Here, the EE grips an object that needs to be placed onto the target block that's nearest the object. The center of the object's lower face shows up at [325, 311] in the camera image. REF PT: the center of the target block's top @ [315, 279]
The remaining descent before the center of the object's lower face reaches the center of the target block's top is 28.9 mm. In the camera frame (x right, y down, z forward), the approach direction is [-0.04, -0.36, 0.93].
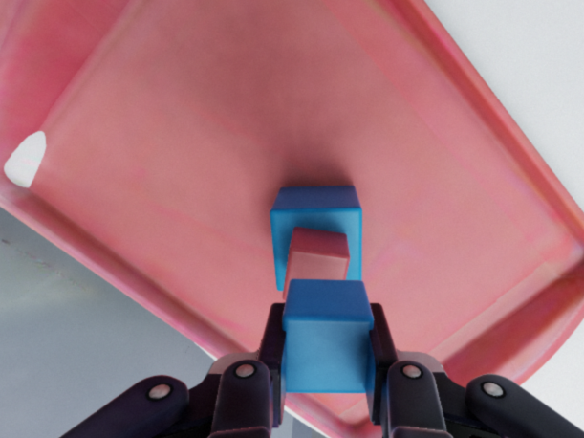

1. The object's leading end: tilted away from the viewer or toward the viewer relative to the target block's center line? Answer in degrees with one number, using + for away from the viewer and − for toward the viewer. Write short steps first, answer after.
If it were straight, the object would be seen about 35° from end-on
It's seen about 29° from end-on
Its tail end leans 35 - 29 = 6° toward the viewer, so its leading end points away from the viewer
Answer: 6

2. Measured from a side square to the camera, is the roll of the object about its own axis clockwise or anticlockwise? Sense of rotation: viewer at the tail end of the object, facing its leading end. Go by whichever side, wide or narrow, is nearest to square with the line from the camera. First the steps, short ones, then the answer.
Across its leading end, its midline runs from [289, 310] to [361, 312]
Square to the camera, that would run from [289, 312] to [361, 310]
So it's rolled about 3° clockwise
Answer: Clockwise

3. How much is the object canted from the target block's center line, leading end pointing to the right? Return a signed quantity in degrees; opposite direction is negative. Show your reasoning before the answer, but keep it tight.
Leading end at [325, 311]
20 mm back along its center line: [326, 340]
If it were straight, that would be at [325, 345]
The difference has a component of 0.3 px to the right
At about 2.87 px/mm, that's 0.3 / 2.87 = 0.1 mm
Its tail end leans asin(0.1 / 20) = 0° that way
Answer: 0

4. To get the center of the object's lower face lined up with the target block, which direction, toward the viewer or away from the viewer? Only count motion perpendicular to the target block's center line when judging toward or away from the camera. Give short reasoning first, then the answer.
Leading end at [325, 311], target block at [315, 279]
Gap along the axis ≈ 28.9 mm
Pushed straight on, it lands at [325, 276]
Its miss has a component of 3.5 px toward the viewer
Scale that way ≈ 1.84 px/mm
Offset = 3.5 / 1.84 = 1.9 mm
Answer: Away

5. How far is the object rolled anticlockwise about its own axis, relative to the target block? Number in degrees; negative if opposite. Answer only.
7

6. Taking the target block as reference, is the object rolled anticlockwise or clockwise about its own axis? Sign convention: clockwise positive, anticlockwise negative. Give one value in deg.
-7
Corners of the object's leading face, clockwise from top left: [289, 277], [364, 279], [359, 343], [288, 342]
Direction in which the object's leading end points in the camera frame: [-0.04, -0.27, 0.96]
